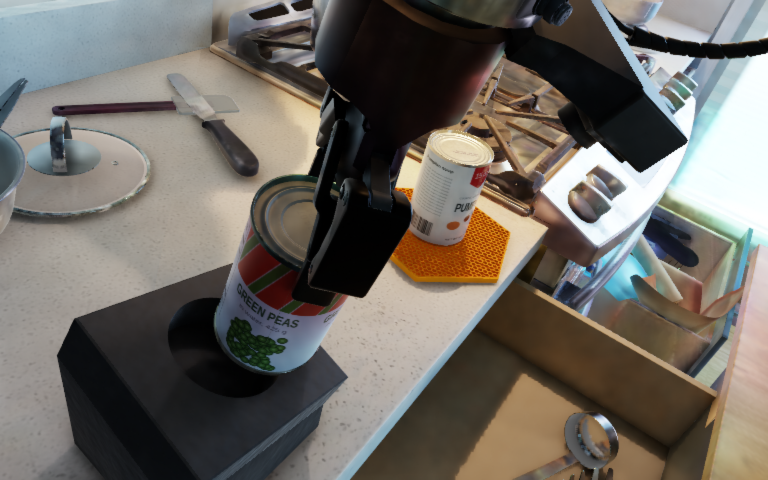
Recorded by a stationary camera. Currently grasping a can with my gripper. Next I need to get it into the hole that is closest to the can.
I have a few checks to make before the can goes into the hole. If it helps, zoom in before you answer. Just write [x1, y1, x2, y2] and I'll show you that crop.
[100, 130, 450, 480]
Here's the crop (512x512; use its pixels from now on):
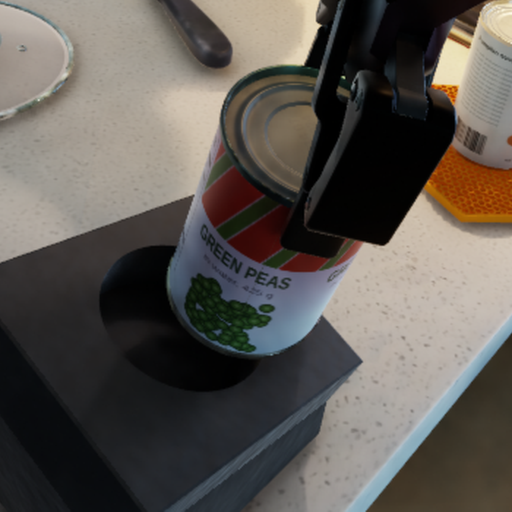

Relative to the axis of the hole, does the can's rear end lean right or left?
left

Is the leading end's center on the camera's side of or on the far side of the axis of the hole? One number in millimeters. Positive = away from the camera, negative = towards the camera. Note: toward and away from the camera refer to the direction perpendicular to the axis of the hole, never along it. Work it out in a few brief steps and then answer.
Leading end at x=247, y=287, hole at x=187, y=314
Gap along the axis ≈ 12.9 mm
Pushed straight in, it lands at x=235, y=303
Its miss has a component of 36.4 px away from the camera
Scale that way ≈ 1.58 px/mm
Offset = 36.4 / 1.58 = 23.0 mm
Answer: 23.0

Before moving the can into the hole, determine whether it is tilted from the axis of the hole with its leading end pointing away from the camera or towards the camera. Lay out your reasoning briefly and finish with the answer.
If it were straight, the can would be seen about 47° from end-on
It's seen about 35° from end-on
Its rear end leans 47 - 35 = 12° towards the camera, so its leading end points away from the camera
Answer: away

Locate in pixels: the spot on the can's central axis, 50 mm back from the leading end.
x=275, y=226

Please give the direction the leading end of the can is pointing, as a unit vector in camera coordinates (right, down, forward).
[-0.38, 0.63, 0.68]

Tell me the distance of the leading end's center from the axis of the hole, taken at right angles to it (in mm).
27.7 mm
